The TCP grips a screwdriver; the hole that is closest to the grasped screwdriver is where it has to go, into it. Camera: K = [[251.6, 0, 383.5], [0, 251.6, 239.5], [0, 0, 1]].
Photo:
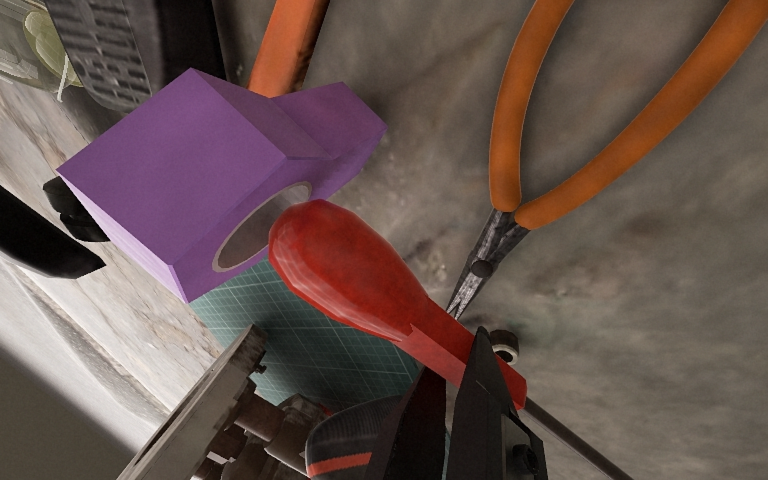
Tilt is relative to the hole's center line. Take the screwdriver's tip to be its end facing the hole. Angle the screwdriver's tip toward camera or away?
away
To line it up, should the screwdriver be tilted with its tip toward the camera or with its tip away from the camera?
Tilt it 2.4° with its tip away from the camera.
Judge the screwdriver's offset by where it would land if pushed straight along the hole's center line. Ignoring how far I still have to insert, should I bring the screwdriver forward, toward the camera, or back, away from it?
I should bring it back.
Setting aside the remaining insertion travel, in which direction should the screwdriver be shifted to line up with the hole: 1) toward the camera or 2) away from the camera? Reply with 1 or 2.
2
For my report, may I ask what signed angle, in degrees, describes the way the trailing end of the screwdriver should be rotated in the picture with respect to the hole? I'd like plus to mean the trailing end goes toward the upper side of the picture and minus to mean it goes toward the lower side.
-4.9°
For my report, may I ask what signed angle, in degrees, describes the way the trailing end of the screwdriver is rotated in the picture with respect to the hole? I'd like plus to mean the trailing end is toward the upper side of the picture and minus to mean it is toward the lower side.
+4.9°
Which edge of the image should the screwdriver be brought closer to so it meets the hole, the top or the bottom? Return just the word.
bottom
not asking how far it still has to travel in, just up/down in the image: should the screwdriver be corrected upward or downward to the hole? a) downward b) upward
a
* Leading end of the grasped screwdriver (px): (283, 219)
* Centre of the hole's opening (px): (268, 226)
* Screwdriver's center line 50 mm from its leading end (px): (393, 303)
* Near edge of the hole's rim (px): (251, 214)
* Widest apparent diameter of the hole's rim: 119 px
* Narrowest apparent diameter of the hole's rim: 33 px
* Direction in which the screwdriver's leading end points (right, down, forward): [-0.77, -0.62, -0.14]
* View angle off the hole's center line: 74.5°
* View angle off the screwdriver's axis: 78.0°
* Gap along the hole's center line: 2.3 mm
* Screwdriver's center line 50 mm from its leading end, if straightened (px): (387, 313)
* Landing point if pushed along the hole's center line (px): (278, 214)
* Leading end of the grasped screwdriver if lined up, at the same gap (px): (273, 231)
